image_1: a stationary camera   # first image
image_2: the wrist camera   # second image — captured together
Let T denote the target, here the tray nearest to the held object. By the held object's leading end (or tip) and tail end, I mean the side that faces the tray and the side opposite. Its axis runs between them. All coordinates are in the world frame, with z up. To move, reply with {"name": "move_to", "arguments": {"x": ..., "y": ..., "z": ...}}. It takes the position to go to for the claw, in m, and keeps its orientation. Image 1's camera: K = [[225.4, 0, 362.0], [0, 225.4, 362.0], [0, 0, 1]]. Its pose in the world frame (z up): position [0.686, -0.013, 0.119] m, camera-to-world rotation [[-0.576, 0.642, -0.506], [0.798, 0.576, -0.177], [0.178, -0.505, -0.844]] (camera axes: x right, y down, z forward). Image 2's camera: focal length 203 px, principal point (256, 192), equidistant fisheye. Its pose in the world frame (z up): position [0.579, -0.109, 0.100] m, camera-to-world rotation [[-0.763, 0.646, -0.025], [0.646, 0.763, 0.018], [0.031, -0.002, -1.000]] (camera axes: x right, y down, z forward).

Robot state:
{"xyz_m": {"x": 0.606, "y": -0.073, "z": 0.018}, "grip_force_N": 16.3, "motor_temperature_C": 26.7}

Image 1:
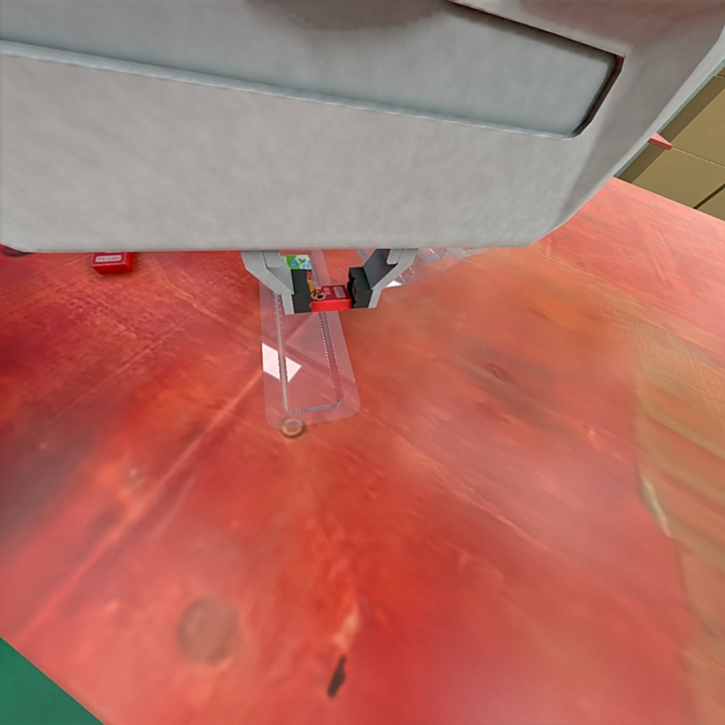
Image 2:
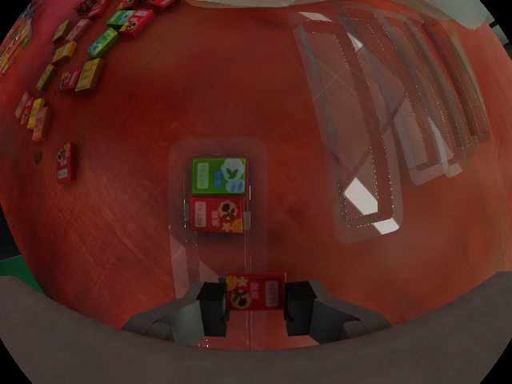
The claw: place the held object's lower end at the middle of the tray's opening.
{"name": "move_to", "arguments": {"x": 0.620, "y": -0.083, "z": 0.013}}
